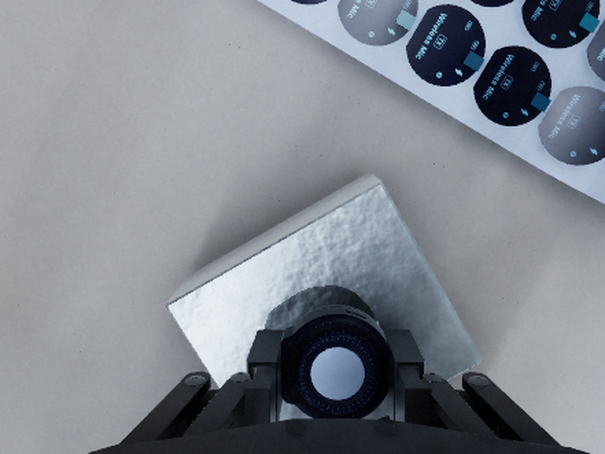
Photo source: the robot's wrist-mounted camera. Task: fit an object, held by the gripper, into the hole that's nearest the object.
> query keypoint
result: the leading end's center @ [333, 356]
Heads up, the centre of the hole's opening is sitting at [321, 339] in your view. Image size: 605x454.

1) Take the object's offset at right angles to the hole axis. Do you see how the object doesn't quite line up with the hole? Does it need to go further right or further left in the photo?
It needs to go further left.
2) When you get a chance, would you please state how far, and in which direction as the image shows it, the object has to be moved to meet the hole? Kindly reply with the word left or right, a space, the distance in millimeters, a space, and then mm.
left 2.8 mm
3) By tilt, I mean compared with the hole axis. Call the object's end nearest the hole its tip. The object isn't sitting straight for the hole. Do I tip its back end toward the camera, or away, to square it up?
Away
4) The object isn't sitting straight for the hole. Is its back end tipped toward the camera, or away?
Toward
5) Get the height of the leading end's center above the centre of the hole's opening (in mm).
3.8
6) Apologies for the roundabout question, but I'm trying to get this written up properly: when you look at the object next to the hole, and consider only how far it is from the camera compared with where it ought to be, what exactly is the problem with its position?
It's too far from the camera
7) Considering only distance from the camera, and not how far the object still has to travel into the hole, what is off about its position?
It is too far from the camera
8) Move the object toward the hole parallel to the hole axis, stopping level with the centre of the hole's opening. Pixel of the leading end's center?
[332, 350]
